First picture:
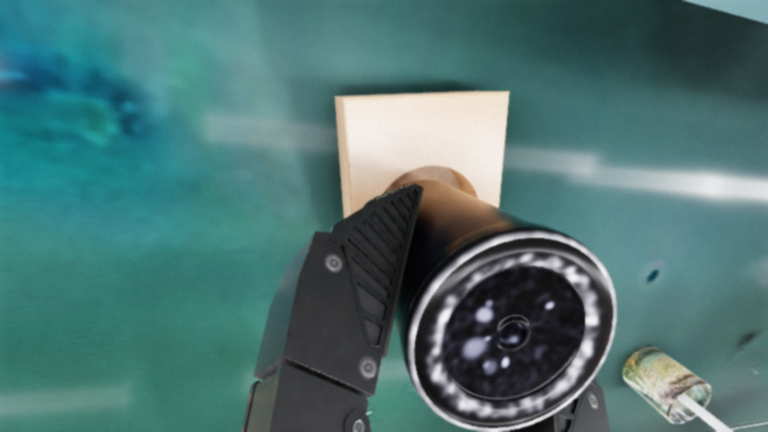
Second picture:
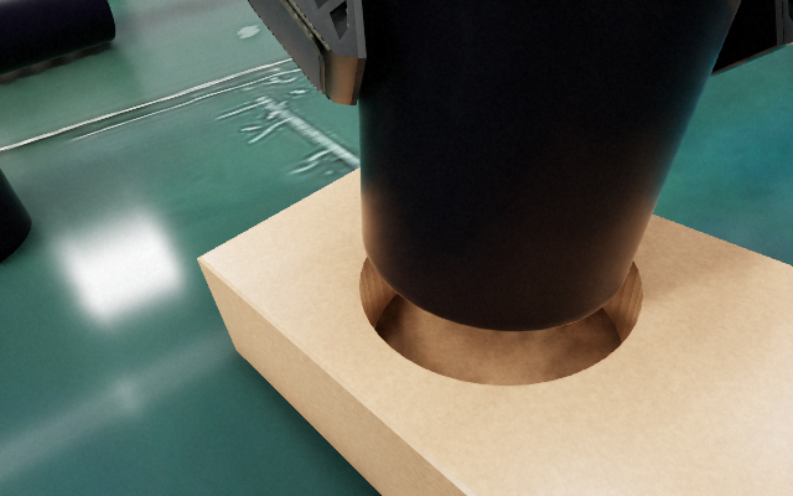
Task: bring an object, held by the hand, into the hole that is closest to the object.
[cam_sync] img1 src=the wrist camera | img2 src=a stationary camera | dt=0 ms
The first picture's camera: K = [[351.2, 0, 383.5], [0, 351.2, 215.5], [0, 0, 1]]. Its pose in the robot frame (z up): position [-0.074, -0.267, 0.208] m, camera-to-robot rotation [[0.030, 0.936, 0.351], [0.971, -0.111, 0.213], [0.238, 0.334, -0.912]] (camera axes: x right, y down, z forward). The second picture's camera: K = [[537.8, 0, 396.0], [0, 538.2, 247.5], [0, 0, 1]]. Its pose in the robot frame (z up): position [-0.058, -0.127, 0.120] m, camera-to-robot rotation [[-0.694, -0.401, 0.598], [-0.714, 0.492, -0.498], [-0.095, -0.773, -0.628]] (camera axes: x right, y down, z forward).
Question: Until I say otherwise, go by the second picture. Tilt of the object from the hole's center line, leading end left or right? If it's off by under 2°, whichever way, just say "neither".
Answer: Left
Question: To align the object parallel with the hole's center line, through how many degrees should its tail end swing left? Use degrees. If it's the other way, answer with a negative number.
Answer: 7
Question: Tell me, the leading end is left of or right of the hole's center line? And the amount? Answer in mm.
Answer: Left, 0.9 mm
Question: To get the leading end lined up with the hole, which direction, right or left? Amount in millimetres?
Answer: Right, 0.9 mm
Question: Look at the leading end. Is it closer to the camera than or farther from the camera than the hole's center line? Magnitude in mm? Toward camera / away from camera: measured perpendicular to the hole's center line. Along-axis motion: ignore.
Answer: Farther, 7.8 mm
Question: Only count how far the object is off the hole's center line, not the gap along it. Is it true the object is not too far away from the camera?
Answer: No
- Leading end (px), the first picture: (421, 234)
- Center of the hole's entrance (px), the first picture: (428, 221)
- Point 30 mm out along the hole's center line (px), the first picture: (450, 242)
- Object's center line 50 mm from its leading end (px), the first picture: (454, 270)
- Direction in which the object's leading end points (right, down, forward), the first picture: [-0.17, -0.24, 0.95]
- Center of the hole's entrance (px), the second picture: (494, 272)
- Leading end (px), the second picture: (492, 233)
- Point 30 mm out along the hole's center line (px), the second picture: (498, 156)
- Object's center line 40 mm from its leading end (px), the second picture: (521, 66)
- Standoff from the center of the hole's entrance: 5.1 mm
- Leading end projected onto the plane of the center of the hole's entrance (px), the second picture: (491, 250)
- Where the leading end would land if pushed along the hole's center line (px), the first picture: (418, 231)
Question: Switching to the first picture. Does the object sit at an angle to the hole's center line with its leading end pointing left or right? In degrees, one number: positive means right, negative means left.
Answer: 4
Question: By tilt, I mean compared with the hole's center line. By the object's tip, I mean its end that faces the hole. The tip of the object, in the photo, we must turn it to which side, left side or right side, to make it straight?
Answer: left
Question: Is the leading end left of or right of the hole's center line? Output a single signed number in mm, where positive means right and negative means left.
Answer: -5.5
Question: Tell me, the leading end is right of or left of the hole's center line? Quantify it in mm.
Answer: Left, 5.5 mm
